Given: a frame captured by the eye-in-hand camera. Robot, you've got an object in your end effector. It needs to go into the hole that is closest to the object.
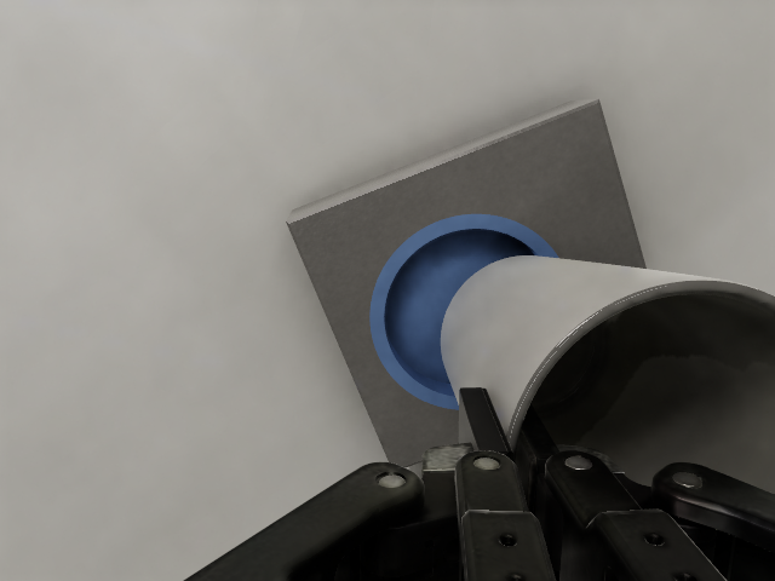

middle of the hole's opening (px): (472, 316)
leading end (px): (523, 338)
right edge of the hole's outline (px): (559, 314)
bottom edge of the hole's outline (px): (469, 397)
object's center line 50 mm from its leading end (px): (565, 371)
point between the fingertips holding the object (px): (490, 424)
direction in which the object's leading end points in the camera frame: [-0.08, -0.15, 0.98]
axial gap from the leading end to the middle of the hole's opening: 13.0 mm
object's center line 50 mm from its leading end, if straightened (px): (561, 386)
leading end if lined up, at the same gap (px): (478, 325)
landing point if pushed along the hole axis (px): (515, 329)
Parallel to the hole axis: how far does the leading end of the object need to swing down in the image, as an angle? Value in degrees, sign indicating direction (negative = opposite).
-6.0
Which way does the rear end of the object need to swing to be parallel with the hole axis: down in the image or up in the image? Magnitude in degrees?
down, 6.0 degrees
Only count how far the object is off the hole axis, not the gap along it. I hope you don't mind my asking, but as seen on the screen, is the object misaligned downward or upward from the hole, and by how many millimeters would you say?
Downward, 6.3 mm
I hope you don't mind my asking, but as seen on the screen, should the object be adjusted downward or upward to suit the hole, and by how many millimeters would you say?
Upward, 6.3 mm
